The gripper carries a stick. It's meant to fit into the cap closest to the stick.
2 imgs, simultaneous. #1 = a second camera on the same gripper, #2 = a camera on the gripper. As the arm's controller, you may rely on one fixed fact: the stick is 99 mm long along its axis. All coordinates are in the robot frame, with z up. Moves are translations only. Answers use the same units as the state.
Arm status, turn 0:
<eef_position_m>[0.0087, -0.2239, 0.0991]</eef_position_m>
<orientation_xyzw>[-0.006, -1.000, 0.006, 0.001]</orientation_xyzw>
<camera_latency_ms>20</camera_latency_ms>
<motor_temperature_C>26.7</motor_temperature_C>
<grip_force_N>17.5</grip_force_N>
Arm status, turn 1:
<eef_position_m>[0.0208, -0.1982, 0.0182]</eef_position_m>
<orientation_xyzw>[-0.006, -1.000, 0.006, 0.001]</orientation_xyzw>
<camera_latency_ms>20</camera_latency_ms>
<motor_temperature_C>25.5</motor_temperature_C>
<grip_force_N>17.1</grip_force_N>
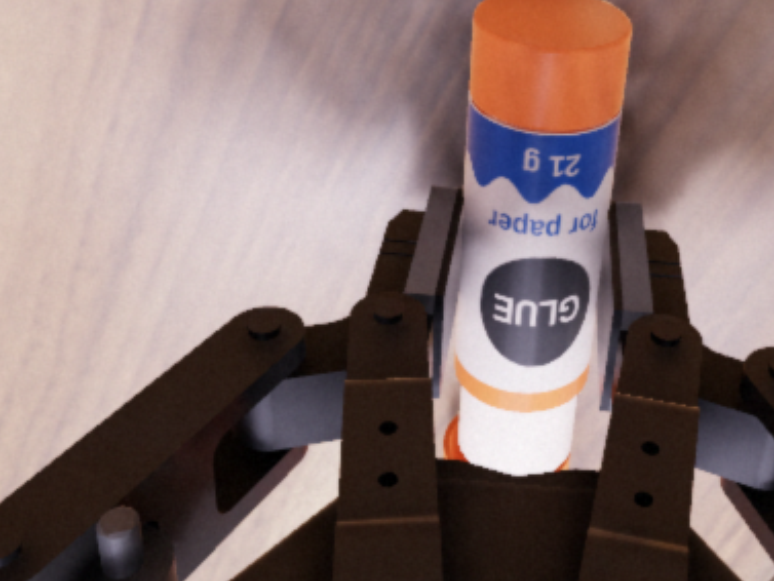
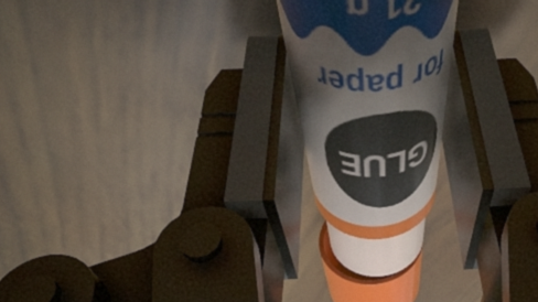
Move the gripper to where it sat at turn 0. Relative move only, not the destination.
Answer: [-0.0121, -0.0257, 0.0809]

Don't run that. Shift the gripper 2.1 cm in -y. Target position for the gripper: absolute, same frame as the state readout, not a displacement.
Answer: [0.0208, -0.2192, 0.0182]
